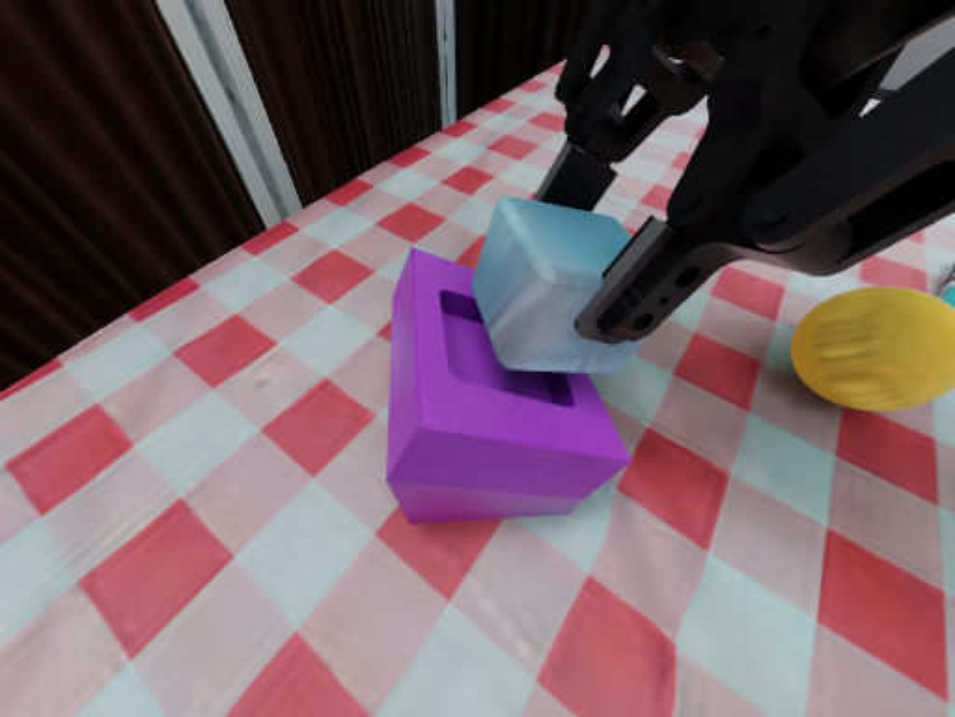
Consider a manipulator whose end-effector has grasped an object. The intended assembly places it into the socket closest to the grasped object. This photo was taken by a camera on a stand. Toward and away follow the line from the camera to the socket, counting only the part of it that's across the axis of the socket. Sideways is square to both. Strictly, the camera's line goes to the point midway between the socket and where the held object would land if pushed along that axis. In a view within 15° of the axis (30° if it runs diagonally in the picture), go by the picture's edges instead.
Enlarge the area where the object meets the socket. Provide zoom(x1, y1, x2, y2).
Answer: zoom(380, 190, 660, 470)
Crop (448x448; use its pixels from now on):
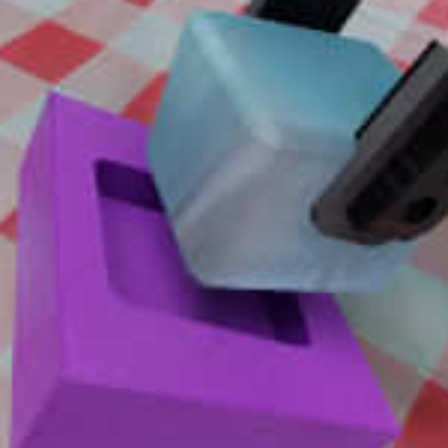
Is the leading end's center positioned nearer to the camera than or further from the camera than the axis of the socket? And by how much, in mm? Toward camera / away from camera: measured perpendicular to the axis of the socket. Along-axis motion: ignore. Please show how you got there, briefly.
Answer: Leading end at (258, 219), socket at (203, 247)
Gap along the axis ≈ 9.2 mm
Pushed straight in, it lands at (240, 245)
Its miss has a component of 22.6 px further from the camera
Scale that way ≈ 1.96 px/mm
Offset = 22.6 / 1.96 = 11.5 mm
So: further, 11.5 mm
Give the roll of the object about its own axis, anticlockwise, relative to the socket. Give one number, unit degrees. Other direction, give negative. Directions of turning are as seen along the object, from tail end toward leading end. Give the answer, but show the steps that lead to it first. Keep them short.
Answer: Across its leading end, its midline runs from (163, 213) to (343, 225)
Matched to the socket, that would run from (161, 206) to (347, 232)
So it's rolled about 6° anticlockwise
So: 6
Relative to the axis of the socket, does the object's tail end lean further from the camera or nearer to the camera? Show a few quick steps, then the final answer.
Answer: If it were straight, the object would be seen about 64° from end-on
It's seen about 57° from end-on
Its tail end leans 64 - 57 = 7° nearer to the camera, so its leading end points further from the camera
So: nearer
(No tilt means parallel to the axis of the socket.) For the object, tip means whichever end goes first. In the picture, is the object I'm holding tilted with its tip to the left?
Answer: No
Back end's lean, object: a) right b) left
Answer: b
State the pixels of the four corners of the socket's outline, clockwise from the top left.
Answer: (92, 152), (262, 209), (326, 352), (111, 305)
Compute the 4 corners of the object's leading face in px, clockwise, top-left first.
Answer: (139, 148), (304, 166), (390, 298), (192, 295)
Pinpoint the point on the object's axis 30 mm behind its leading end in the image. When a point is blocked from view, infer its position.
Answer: (312, 117)
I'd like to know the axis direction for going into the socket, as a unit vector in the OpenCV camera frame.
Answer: [-0.44, 0.69, 0.58]
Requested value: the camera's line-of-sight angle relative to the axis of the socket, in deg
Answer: 59 deg
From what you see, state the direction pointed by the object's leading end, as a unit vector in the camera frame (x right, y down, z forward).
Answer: [-0.28, 0.69, 0.67]
